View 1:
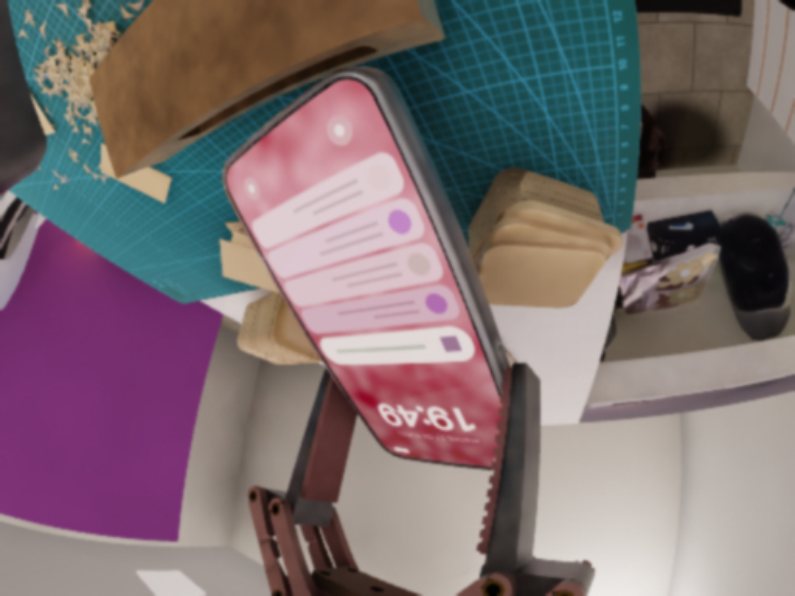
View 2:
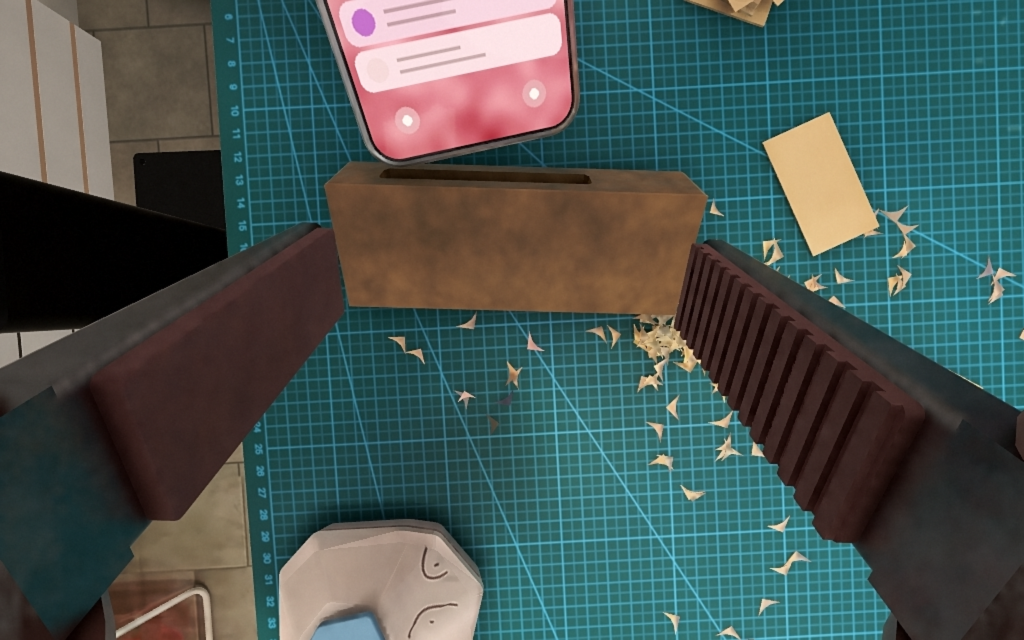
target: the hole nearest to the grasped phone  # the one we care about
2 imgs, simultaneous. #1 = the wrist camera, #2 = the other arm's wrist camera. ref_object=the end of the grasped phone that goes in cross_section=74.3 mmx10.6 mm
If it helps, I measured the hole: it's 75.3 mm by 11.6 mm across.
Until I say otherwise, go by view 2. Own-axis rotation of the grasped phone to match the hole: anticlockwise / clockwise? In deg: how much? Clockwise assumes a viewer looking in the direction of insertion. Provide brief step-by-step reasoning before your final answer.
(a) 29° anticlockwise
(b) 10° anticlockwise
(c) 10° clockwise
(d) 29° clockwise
Across its leading end, its midline runs from [391, 167] to [563, 131]
Matched to the hole, that would run from [393, 163] to [565, 134]
So it's rolled about 10° anticlockwise
Final answer: c
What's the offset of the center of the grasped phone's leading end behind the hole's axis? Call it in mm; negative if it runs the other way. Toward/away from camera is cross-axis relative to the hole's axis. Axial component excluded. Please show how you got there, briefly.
View 2: leading end at [478, 149], hole at [486, 176]
View 1: leading end at [279, 117], hole at [259, 95]
Let g be the gap along the axis, d the offset away from view 2's camera, and s the offset to the right in view 2
s ≈ -2.8 mm
In view 2 it looks 9.0 mm out along the axis: 0.96 g + 0.29 d = 9.0
In view 1 it looks 3.8 mm across the axis (right is positive): 0.66 d - 0.75 s = 3.8
Solving: g = 8.6 mm, d = 2.6 mm
Final answer: +2.6
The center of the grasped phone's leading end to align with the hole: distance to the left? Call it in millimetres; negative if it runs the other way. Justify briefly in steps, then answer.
Leading end at [478, 149], hole at [486, 176]
Gap along the axis ≈ 8.6 mm
Pushed straight in, it lands at [478, 173]
Its miss has a component of 7.7 px to the left
Scale that way ≈ 2.76 px/mm
Offset = 7.7 / 2.76 = 2.8 mm
Final answer: -2.8
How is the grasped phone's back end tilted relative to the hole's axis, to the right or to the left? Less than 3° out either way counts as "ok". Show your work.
Leading end at [478, 149]
30 mm back along its center line: [458, 52]
If it were straight, that would be at [476, 51]
The difference has a component of 18.0 px to the left
At about 3.17 px/mm, that's 18.0 / 3.17 = 5.7 mm
Its back end leans asin(5.7 / 30) = 11° that way, so its leading end points to the right
Final answer: Left
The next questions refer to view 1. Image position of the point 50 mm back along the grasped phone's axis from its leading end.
[350, 260]
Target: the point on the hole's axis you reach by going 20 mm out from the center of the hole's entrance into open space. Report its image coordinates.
[277, 156]
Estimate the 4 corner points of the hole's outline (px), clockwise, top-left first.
[175, 141], [364, 44], [381, 50], [198, 134]
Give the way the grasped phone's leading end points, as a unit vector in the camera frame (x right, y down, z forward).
[-0.41, -0.84, -0.36]
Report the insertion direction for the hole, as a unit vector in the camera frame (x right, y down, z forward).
[-0.24, -0.86, -0.46]
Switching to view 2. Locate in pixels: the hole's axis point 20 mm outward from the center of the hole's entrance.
[486, 116]
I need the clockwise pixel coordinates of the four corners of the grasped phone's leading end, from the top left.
[392, 163], [559, 128], [567, 134], [391, 172]
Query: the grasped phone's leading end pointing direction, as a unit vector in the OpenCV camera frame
[0.16, 0.80, 0.57]
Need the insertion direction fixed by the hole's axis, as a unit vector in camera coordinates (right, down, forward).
[-0.03, 0.82, 0.57]
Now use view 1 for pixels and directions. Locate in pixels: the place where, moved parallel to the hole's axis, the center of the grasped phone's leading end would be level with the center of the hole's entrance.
[271, 91]
